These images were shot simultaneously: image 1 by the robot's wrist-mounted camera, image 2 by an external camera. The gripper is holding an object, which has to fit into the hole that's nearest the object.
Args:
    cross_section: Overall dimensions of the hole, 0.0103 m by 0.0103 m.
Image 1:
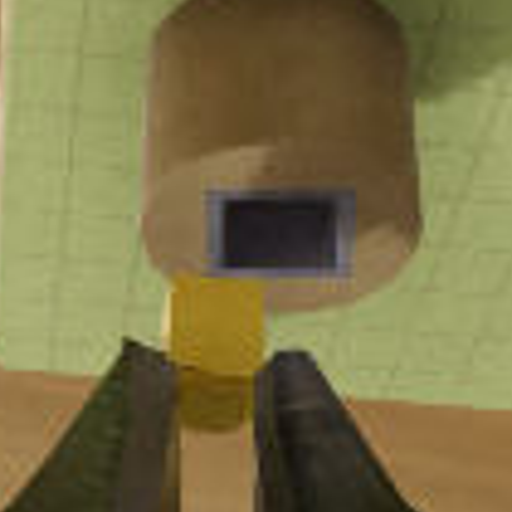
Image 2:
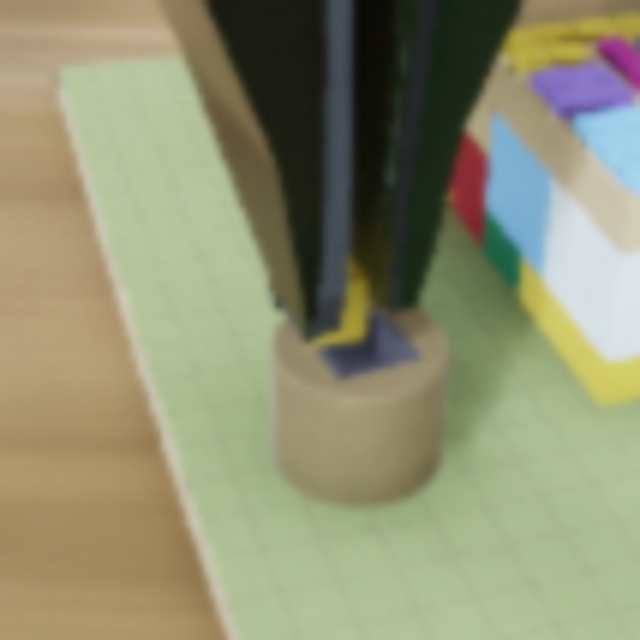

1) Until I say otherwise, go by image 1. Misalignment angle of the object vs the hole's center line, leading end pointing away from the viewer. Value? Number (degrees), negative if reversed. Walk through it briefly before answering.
Leading end at [210, 304]
10 mm back along its center line: [210, 402]
If it were straight, that would be at [209, 403]
The difference has a component of 1.2 px toward the viewer
At about 6.45 px/mm, that's 1.2 / 6.45 = 0.2 mm
Its back end leans asin(0.2 / 10) = 1° that way, so its leading end points away from the viewer
Answer: 1

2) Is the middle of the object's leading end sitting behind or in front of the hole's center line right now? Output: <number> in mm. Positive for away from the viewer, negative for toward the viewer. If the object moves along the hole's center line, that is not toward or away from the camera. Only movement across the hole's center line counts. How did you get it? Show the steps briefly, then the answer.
Image 1: leading end at [210, 304], hole at [280, 234]
Image 2: leading end at [329, 326], hole at [361, 343]
Let g be the gap along the axis, d the offset away from image 1's camera, and s the offset to the right in image 1
s ≈ -6.0 mm
In image 1 it looks 5.9 mm out along the axis: 0.79 g + 0.61 d + 0.02 s = 5.9
In image 2 it looks 2.1 mm out along the axis: 0.8 g - 0.53 d + 0.28 s = 2.1
Solving: g = 6.1 mm, d = 2.0 mm
Answer: 2.0

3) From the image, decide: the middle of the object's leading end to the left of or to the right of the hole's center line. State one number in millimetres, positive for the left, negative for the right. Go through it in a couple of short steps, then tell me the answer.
Leading end at [210, 304], hole at [280, 234]
Gap along the axis ≈ 6.1 mm
Pushed straight in, it lands at [211, 248]
Its miss has a component of 68.6 px to the left
Scale that way ≈ 11.34 px/mm
Offset = 68.6 / 11.34 = 6.0 mm
Answer: 6.0
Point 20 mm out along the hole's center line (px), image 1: [283, 432]
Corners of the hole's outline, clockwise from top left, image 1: [221, 197], [342, 198], [336, 270], [221, 269]
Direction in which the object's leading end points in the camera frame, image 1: [0.02, -0.76, 0.65]
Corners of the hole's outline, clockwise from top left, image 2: [312, 331], [378, 315], [411, 355], [343, 373]
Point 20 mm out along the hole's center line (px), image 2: [366, 224]
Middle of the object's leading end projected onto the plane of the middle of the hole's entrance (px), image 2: [328, 361]

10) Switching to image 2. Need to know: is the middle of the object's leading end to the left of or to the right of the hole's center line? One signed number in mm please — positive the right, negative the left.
-4.5

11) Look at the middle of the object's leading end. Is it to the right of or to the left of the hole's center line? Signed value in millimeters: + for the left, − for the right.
4.5
